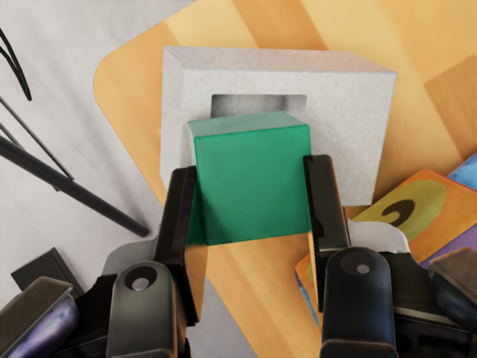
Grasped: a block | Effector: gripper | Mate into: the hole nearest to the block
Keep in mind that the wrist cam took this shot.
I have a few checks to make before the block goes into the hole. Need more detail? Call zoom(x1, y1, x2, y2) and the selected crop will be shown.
zoom(90, 0, 370, 280)
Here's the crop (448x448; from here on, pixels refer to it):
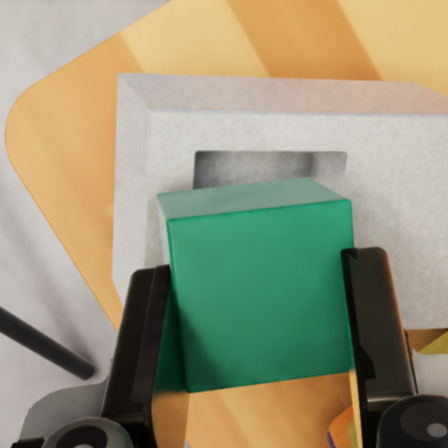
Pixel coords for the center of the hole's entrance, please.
(266, 225)
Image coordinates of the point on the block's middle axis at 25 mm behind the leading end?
(262, 290)
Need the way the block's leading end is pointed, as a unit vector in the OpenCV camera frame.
[-0.14, -0.24, 0.96]
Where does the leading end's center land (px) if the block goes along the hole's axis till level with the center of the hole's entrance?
(233, 249)
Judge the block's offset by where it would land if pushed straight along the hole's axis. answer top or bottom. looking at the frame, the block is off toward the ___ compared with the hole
bottom
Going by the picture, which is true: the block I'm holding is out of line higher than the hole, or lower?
lower
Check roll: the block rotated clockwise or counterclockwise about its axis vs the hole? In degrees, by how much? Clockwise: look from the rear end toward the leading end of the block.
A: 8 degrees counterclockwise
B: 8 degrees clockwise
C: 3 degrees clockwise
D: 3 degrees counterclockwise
A
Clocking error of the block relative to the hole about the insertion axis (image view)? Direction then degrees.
CCW 8 deg
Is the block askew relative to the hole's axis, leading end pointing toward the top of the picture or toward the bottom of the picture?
down
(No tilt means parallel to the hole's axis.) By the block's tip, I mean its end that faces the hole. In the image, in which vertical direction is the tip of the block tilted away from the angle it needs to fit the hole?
Down
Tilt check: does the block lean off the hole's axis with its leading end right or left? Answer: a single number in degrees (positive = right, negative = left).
8
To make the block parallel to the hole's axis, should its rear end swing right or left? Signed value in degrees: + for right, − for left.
8
